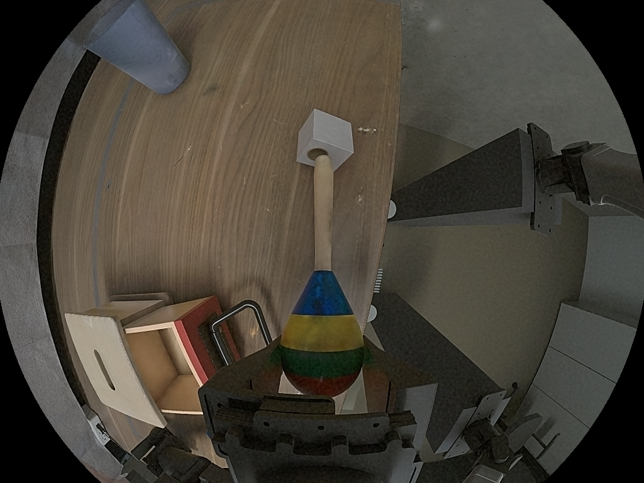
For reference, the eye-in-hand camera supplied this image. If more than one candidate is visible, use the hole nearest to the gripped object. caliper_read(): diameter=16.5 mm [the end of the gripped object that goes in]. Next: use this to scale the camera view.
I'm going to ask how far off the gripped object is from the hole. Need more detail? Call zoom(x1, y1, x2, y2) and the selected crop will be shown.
zoom(280, 130, 380, 230)
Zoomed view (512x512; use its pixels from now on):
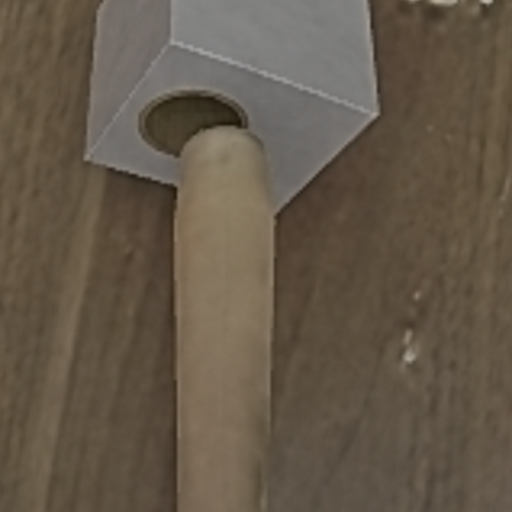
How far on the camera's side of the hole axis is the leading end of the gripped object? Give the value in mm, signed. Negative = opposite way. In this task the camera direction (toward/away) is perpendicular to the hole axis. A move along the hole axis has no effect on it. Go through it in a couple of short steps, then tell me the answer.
Leading end at (225, 144), hole at (193, 125)
Gap along the axis ≈ 7.2 mm
Pushed straight in, it lands at (225, 113)
Its miss has a component of 12.6 px toward the camera
Scale that way ≈ 3.5 px/mm
Offset = 12.6 / 3.5 = 3.6 mm
=> 3.6
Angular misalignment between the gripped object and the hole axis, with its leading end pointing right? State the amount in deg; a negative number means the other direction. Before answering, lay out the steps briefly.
Leading end at (225, 144)
50 mm back along its center line: (223, 404)
If it were straight, that would be at (225, 402)
The difference has a component of 2.0 px left
At about 6.51 px/mm, that's 2.0 / 6.51 = 0.3 mm
Its tail end leans asin(0.3 / 50) = 0° that way
=> 0
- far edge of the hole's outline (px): (193, 154)
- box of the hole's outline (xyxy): [144, 94, 241, 154]
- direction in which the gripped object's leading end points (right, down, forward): [0.01, -0.96, 0.28]
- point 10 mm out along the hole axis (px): (192, 169)
